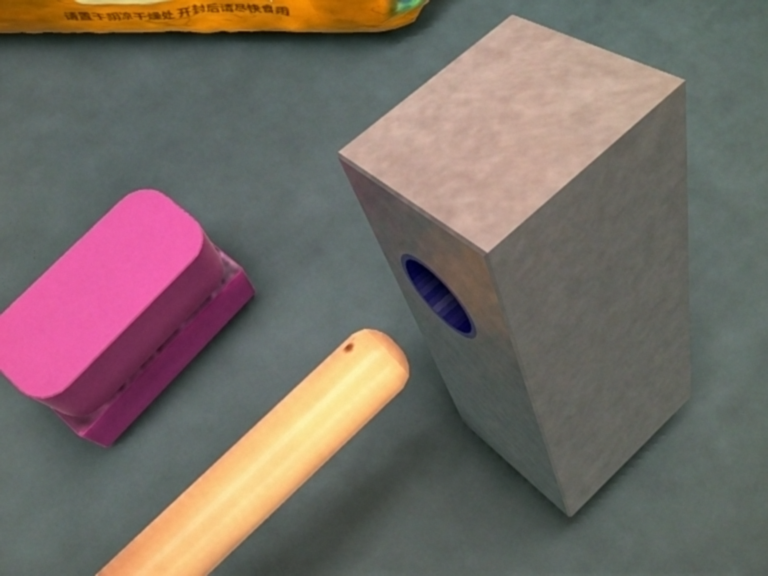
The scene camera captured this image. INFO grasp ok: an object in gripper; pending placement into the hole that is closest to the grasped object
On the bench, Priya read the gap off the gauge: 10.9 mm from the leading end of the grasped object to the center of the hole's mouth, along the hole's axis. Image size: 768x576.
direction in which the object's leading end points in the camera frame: [0.73, -0.68, 0.09]
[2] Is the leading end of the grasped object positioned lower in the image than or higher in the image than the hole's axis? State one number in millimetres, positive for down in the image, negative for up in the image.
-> +1.6
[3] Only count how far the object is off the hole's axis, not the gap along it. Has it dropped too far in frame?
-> Yes
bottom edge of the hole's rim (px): (469, 333)
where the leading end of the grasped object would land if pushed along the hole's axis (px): (434, 309)
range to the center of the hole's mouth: 15.4 cm
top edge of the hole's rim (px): (406, 260)
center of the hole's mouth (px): (437, 296)
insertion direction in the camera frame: [0.74, -0.63, 0.21]
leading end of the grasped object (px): (395, 344)
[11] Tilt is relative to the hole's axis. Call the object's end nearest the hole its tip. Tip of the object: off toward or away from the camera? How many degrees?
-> Toward, 7°
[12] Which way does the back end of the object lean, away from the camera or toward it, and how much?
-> Away from the camera, 7 degrees.
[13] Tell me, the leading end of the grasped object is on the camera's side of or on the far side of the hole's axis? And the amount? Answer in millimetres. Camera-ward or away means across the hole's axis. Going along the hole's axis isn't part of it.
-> 8.9 mm to the far side
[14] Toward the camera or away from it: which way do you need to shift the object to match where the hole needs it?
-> Toward
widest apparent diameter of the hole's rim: 96 px
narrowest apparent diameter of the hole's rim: 25 px
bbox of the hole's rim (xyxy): [405, 259, 471, 333]
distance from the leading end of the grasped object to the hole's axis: 9.0 mm
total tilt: 7 degrees
